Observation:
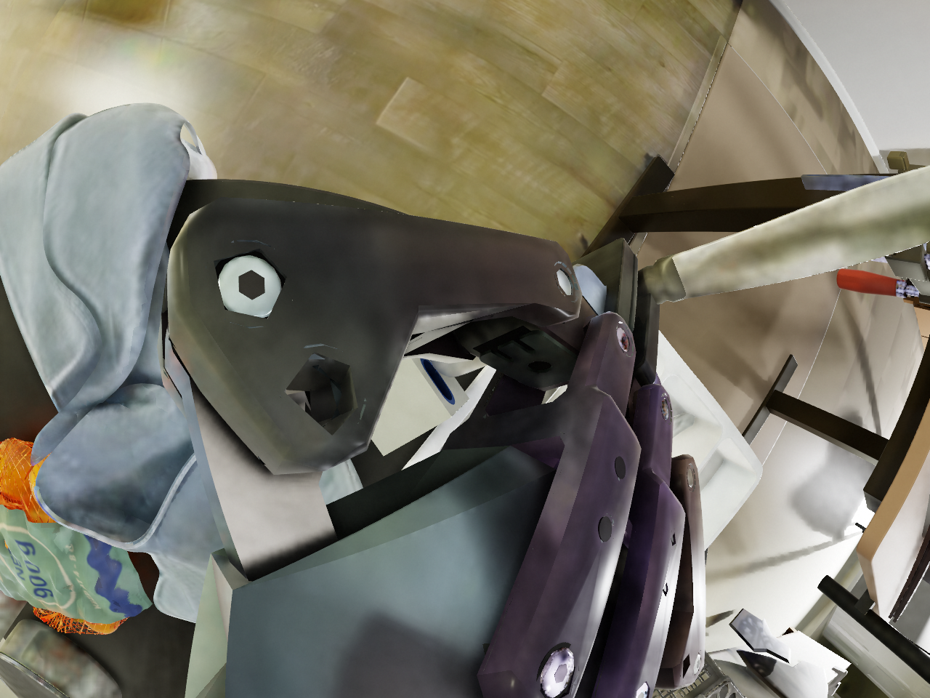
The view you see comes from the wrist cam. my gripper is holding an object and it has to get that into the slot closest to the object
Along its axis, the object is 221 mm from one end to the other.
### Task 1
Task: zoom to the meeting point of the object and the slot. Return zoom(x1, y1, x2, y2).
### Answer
zoom(370, 280, 500, 410)
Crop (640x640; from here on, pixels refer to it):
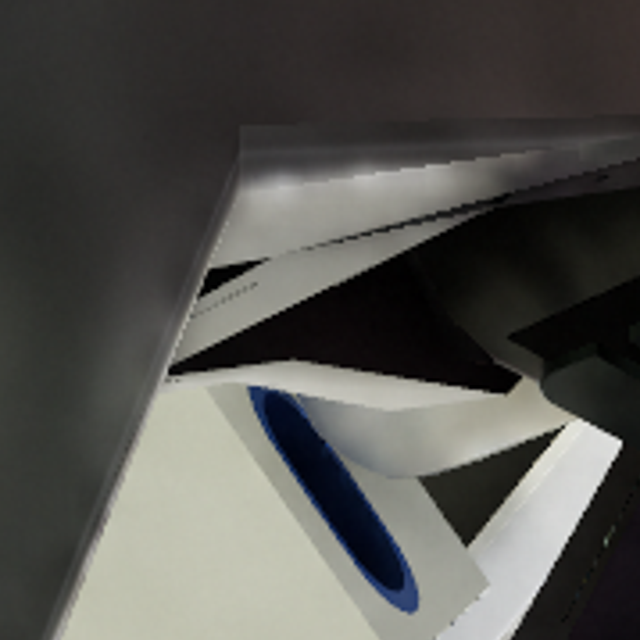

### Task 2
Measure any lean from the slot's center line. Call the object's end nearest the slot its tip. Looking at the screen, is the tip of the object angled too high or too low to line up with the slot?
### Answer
Too high

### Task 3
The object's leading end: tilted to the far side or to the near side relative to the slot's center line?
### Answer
far side

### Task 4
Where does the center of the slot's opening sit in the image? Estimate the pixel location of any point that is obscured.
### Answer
(334,492)

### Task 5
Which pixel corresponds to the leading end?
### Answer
(303,393)

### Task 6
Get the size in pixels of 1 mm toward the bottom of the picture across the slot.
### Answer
10.7

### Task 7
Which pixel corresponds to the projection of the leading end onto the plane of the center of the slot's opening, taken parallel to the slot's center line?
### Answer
(286,405)
